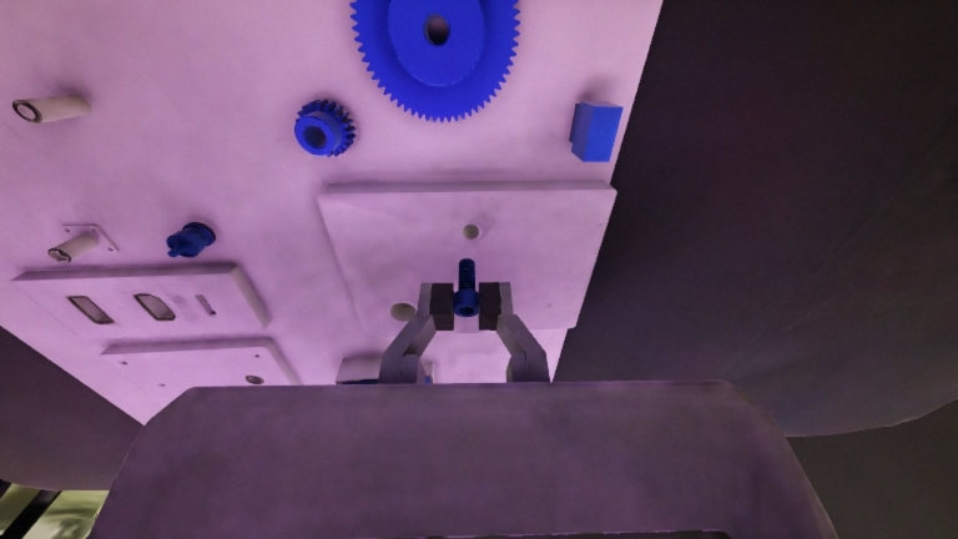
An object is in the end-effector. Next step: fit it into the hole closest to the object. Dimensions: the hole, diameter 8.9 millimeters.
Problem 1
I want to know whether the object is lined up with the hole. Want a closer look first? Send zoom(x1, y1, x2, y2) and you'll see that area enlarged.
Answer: zoom(400, 190, 530, 320)
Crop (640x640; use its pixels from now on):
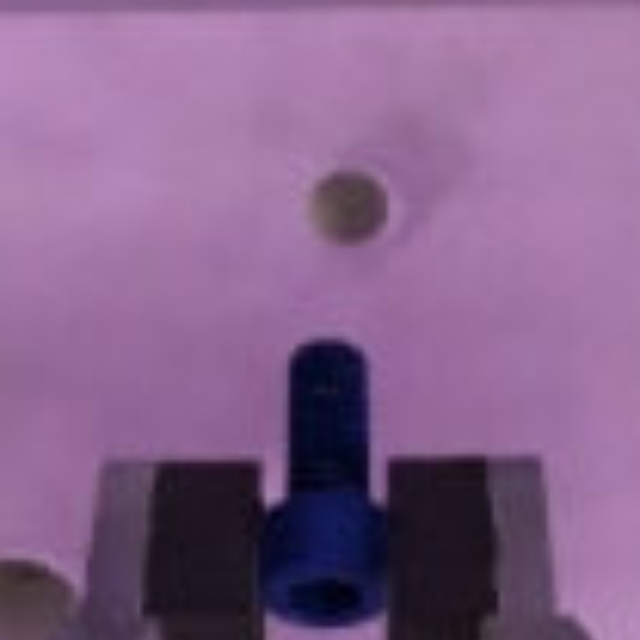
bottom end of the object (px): (327, 361)
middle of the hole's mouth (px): (348, 208)
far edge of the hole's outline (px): (351, 244)
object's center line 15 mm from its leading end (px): (325, 482)
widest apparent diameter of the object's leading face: 80 px
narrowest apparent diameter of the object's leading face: 50 px
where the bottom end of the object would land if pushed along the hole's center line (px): (321, 268)
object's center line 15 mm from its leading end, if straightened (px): (334, 453)
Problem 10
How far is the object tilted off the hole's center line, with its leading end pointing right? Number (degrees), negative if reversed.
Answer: 4
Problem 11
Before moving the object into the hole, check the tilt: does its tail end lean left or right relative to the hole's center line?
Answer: left
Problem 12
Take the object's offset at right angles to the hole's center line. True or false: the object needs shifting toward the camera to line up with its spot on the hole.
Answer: True
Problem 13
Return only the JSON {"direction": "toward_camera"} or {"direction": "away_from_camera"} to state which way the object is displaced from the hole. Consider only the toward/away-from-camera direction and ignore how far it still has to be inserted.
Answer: {"direction": "away_from_camera"}
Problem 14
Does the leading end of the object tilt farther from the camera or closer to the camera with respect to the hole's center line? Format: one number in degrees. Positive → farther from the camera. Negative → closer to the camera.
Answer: -15
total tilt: 16°
